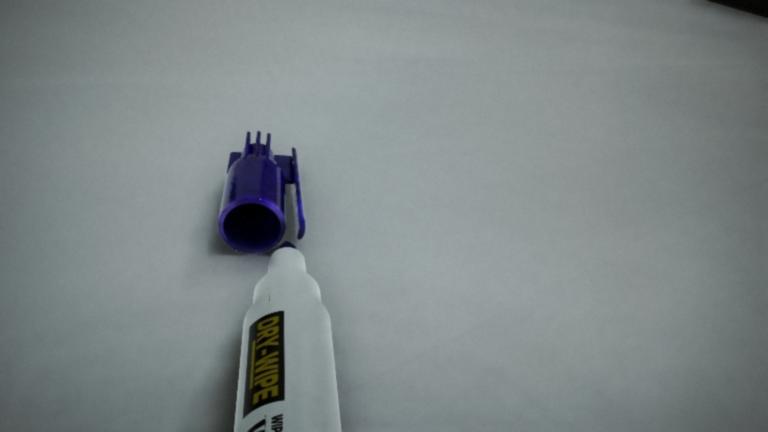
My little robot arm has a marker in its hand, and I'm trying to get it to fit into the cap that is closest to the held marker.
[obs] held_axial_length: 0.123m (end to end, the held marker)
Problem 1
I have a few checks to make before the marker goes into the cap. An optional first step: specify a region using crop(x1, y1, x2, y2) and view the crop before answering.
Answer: crop(210, 130, 410, 330)
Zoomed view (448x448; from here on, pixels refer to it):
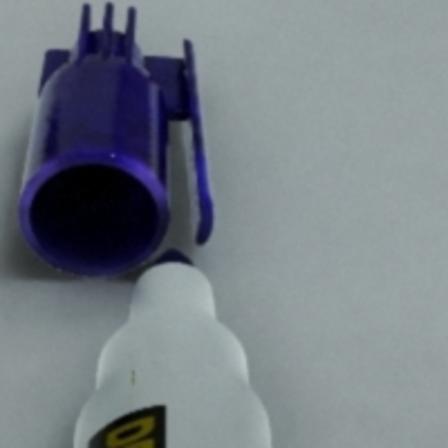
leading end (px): (172, 254)
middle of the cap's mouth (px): (94, 217)
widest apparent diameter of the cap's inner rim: 128 px
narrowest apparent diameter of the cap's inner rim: 106 px
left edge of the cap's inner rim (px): (29, 215)
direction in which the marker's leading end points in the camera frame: [-0.14, -0.47, 0.87]
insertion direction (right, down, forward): [-0.13, -0.52, 0.84]
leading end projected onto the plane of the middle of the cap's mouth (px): (172, 187)
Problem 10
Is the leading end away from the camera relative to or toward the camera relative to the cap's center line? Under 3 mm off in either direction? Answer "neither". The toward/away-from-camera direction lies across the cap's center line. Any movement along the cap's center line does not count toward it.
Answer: toward
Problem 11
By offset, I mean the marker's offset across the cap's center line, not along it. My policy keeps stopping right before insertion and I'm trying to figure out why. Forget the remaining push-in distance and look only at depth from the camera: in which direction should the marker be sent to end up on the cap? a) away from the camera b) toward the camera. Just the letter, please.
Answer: a
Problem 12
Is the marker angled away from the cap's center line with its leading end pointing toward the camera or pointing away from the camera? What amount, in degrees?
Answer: away, 4 degrees
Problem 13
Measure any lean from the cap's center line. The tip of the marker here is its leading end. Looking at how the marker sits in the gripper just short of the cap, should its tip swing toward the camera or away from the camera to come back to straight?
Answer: Its tip should swing 4° toward the camera.
